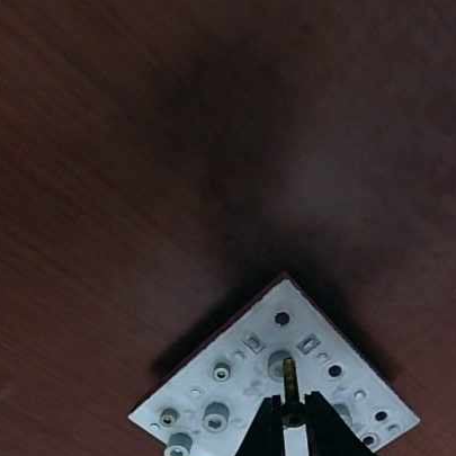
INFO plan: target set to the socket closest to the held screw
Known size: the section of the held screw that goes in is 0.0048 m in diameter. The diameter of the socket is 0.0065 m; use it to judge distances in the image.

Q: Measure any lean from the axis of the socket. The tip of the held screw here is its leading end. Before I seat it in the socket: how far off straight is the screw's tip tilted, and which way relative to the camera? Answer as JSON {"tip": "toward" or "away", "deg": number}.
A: {"tip": "toward", "deg": 14}
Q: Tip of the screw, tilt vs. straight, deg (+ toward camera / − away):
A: 14°
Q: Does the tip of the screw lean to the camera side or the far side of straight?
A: It leans to the camera side, by 14°.
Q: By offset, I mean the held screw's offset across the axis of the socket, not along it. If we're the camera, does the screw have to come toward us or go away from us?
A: toward us
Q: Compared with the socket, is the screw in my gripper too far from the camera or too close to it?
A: It's too far from the camera.
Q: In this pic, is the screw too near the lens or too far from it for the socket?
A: Too far
